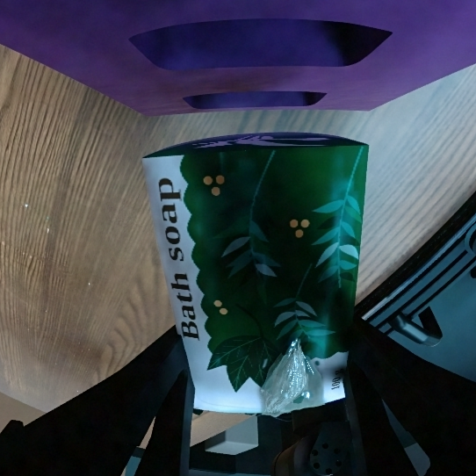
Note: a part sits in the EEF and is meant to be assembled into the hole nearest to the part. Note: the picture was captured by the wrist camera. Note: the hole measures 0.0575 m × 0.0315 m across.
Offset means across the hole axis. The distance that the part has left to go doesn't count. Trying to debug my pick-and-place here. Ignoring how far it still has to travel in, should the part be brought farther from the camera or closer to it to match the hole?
Closer
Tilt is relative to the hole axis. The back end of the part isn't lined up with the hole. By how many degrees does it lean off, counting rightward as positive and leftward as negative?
+2°
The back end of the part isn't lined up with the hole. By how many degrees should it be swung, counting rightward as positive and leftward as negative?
-2°
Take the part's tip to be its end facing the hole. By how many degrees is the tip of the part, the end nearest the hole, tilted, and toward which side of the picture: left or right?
2° to the left
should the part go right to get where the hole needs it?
yes
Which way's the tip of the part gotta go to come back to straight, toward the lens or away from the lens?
Away
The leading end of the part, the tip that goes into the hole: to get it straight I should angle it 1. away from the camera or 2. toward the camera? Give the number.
1
